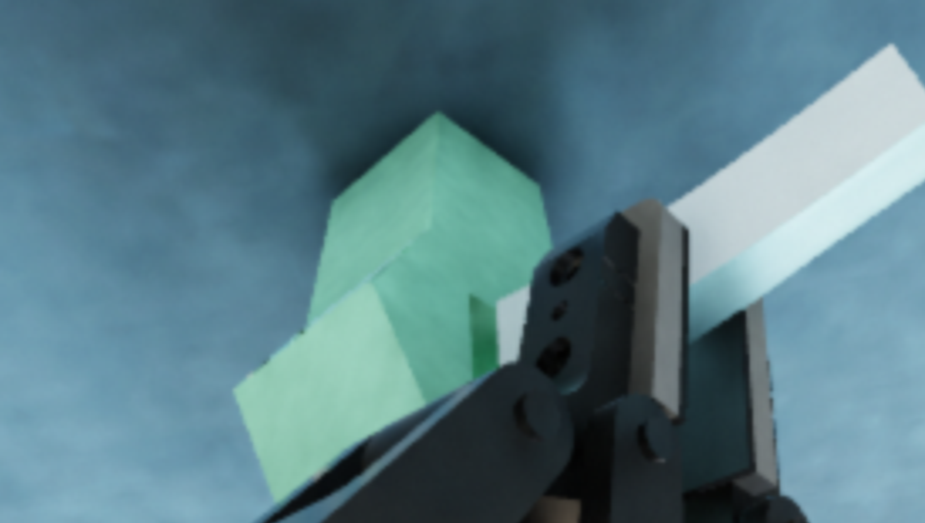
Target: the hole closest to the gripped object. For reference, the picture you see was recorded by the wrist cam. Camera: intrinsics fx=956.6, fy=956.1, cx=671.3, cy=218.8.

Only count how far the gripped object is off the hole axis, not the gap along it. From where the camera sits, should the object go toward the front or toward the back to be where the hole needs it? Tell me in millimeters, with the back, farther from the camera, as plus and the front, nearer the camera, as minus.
+2 mm

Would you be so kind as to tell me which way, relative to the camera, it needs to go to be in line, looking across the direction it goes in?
Away from the camera

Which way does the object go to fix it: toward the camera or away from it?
Away from the camera, 2 mm.

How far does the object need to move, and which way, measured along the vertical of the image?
3 mm toward the top

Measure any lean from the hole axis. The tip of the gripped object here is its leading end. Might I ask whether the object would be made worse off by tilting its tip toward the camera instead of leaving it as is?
Yes

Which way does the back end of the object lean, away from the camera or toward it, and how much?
Away from the camera, 2 degrees.
